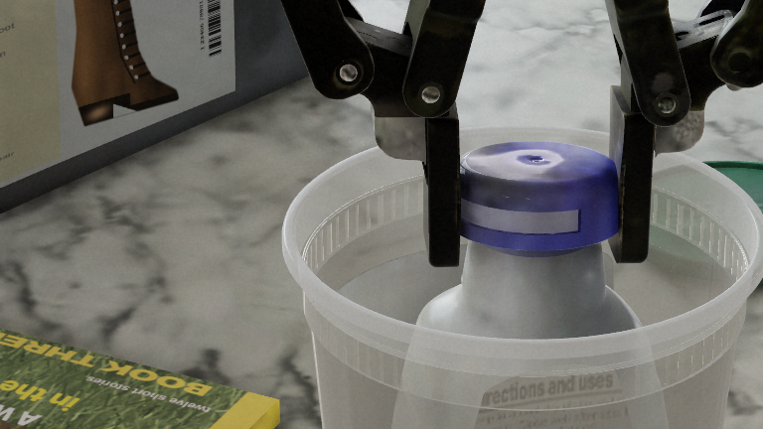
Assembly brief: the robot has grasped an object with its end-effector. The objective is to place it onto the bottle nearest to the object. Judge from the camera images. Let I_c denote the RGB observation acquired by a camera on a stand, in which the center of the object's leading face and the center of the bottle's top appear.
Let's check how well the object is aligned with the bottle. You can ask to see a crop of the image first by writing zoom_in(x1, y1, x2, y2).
zoom_in(430, 80, 660, 310)
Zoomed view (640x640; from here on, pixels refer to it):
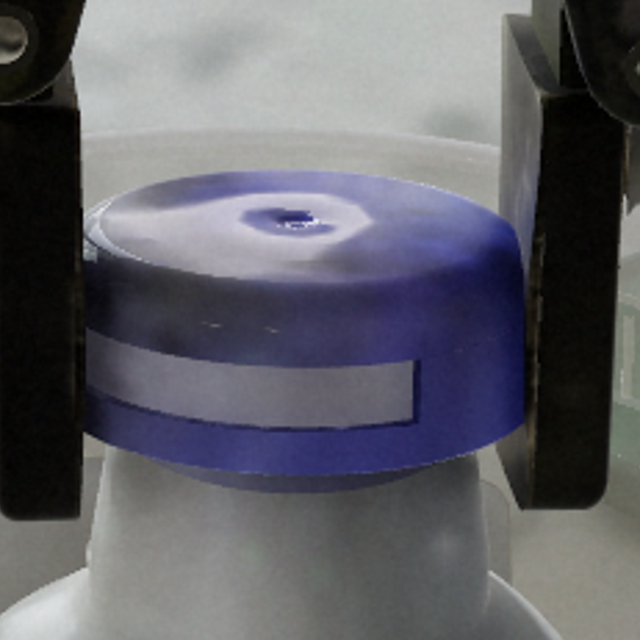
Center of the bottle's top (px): (292, 411)
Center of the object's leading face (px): (291, 400)
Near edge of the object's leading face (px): (290, 476)
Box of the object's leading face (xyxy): [53, 328, 530, 476]
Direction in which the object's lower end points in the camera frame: [0.00, 0.95, 0.31]
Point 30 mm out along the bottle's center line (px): (299, 89)
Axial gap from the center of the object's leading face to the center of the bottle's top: 3.6 mm
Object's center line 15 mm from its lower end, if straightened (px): (295, 239)
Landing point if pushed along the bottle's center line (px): (291, 438)
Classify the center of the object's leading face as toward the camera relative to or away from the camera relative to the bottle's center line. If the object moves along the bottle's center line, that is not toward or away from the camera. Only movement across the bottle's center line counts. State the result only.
Toward
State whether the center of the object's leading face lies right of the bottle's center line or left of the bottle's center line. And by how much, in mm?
Left, 0.1 mm
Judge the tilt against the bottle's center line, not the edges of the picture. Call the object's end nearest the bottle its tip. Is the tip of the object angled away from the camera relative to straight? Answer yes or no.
no
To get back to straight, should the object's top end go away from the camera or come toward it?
Toward
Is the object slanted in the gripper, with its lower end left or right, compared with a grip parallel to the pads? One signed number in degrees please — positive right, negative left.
-1
